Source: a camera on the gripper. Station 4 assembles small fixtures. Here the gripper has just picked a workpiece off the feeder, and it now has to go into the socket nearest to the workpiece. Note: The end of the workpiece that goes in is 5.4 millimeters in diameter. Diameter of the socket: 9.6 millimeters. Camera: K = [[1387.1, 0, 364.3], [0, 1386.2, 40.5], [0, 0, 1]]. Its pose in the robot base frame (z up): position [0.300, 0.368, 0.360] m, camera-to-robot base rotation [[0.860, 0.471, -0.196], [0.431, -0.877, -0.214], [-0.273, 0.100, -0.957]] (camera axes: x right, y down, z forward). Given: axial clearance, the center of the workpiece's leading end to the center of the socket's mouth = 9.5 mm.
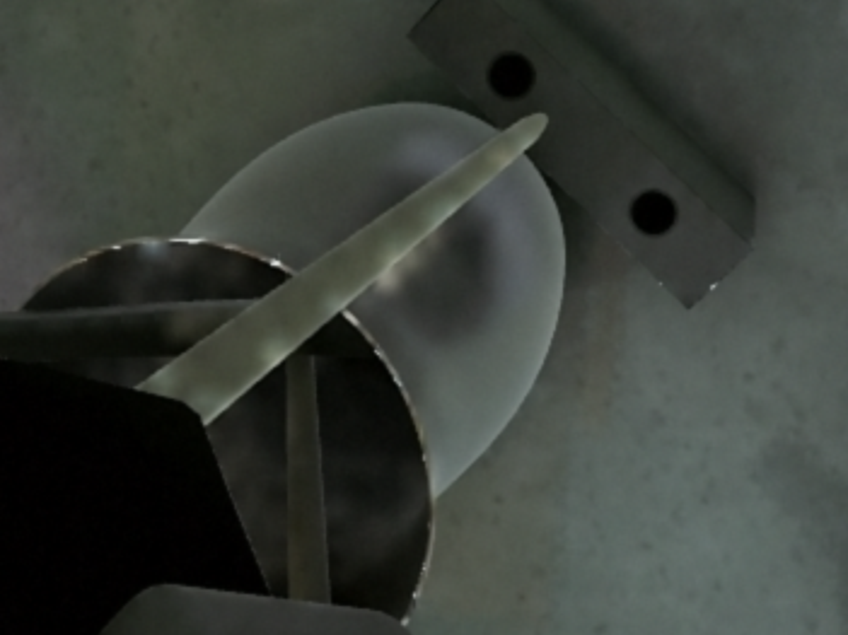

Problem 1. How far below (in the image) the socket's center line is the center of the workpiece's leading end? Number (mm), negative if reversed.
+7.8
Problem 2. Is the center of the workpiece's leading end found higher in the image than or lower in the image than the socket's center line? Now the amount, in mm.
lower, 7.8 mm
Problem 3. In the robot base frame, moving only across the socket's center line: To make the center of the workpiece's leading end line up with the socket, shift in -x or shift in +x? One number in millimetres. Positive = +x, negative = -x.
-11.3
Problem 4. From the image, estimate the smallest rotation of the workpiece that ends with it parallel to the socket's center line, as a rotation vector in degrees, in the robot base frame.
[0, 2, 0]
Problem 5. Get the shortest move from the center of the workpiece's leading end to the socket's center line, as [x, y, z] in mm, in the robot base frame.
[-11.3, 3.1, 0.0]
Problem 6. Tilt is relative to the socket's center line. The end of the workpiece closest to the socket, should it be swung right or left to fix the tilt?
It should be swung left.
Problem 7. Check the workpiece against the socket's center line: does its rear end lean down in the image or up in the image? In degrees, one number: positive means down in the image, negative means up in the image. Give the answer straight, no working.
-1
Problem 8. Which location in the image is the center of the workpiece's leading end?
[542, 118]
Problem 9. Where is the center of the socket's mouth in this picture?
[510, 76]
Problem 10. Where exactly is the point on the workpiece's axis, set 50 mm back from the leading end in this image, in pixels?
[493, 157]
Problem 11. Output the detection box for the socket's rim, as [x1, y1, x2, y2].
[489, 54, 532, 97]
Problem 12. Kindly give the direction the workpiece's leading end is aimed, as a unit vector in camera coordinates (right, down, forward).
[0.30, -0.09, 0.95]
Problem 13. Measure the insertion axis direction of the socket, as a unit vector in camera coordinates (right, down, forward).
[0.27, -0.10, 0.96]
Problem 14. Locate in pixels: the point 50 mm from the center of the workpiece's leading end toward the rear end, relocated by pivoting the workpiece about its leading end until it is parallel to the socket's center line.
[501, 160]
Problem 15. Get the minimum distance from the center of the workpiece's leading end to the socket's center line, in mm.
11.7 mm
